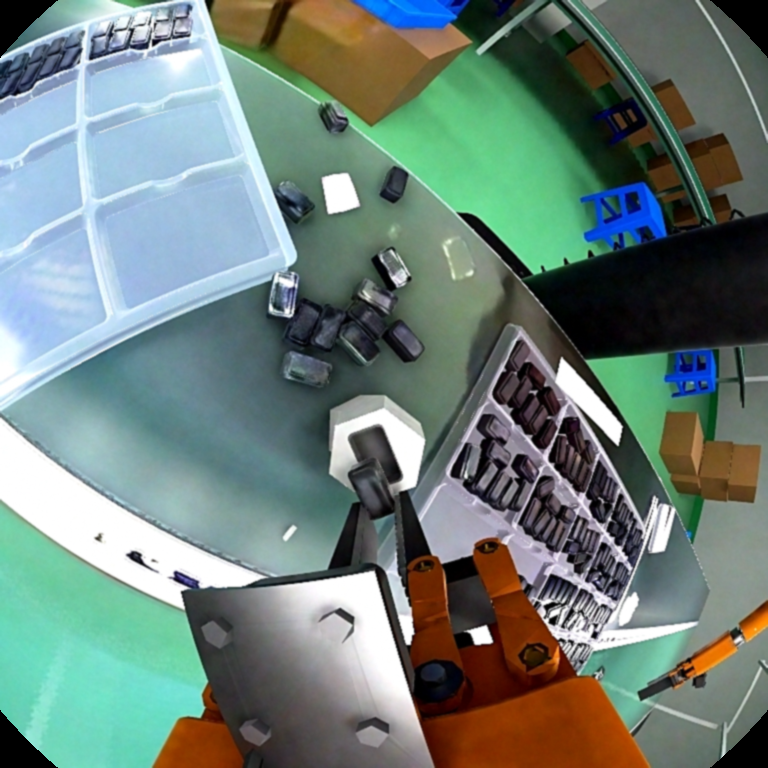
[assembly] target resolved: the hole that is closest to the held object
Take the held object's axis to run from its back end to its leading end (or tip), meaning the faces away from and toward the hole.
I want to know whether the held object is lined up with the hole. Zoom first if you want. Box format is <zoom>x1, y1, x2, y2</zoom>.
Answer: <zoom>240, 380, 420, 560</zoom>
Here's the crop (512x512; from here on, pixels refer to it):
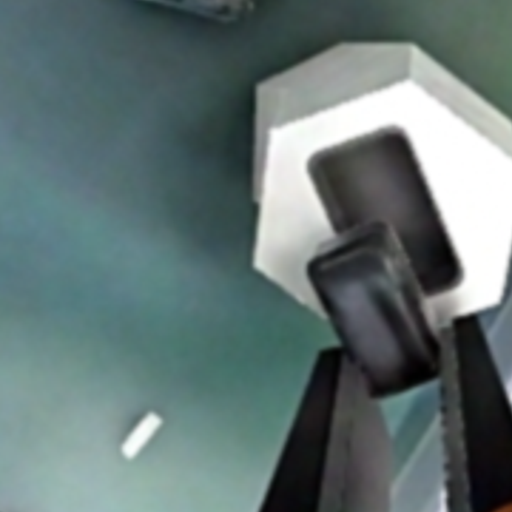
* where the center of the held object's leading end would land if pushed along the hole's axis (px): [381, 291]
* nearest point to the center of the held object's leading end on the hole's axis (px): [386, 228]
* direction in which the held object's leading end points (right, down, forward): [0.02, -0.02, 1.00]
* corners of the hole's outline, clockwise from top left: [307, 162], [401, 128], [463, 278], [373, 309]

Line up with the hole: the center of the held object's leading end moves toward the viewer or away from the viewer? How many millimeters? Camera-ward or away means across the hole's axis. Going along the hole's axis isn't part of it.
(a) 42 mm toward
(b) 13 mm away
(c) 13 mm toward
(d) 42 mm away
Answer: c
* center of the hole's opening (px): [386, 222]
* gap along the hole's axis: 3 mm

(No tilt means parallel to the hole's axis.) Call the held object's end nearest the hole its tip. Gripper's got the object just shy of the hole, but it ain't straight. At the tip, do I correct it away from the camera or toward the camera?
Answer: Toward
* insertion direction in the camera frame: [0.02, -0.18, 0.98]

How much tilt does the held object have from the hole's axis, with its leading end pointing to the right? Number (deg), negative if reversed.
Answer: 1

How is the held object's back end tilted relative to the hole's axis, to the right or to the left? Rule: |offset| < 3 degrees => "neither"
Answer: neither

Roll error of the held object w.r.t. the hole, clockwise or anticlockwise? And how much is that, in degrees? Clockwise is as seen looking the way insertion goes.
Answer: 3 degrees anticlockwise

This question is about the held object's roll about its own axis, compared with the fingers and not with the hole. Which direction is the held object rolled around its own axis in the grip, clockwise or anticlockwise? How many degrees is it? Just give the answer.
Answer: 9 degrees anticlockwise
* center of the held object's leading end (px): [380, 299]
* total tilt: 9 degrees
